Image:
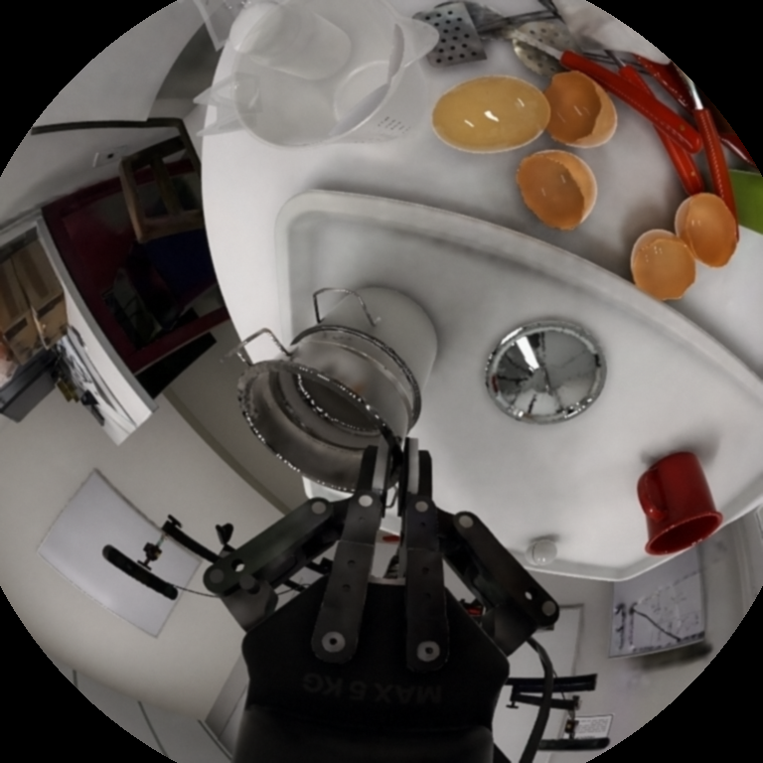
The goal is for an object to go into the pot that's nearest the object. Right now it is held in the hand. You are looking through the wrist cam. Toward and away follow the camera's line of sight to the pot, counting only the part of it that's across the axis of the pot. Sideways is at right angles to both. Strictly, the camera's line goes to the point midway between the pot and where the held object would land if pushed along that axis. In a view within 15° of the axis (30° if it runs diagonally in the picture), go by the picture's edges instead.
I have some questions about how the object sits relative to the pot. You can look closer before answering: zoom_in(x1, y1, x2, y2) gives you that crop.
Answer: zoom_in(240, 250, 470, 480)
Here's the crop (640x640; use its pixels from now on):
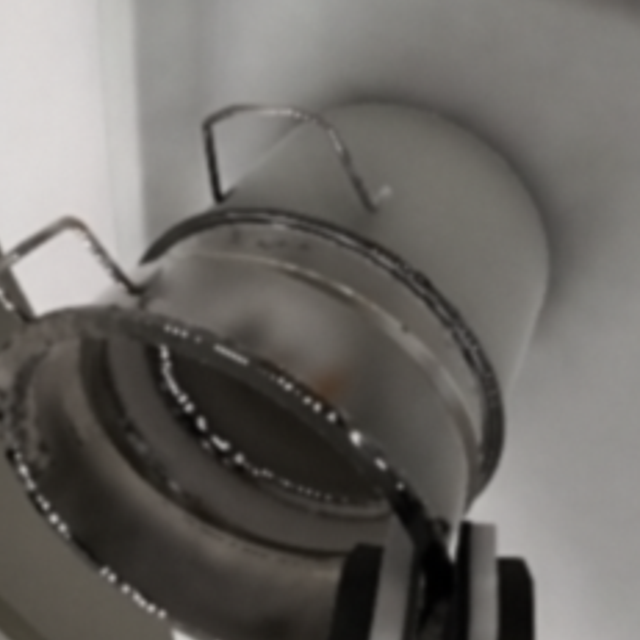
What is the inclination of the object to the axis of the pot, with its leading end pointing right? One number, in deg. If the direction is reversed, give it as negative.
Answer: +1
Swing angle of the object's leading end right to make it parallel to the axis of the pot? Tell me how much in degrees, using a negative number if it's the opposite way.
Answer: -1
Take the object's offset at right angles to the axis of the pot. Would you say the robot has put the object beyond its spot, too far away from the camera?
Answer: No
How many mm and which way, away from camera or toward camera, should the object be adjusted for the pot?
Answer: 8.4 mm away from the camera.
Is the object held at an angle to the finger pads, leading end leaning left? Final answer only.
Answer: no
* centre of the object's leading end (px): (304, 381)
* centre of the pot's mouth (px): (299, 394)
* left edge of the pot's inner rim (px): (138, 289)
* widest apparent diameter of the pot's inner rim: 387 px
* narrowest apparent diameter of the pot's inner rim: 257 px
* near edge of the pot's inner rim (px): (383, 264)
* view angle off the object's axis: 48 deg
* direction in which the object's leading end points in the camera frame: [0.34, -0.61, 0.72]
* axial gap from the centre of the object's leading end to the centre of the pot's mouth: 3.5 mm
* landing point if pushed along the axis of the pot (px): (310, 371)
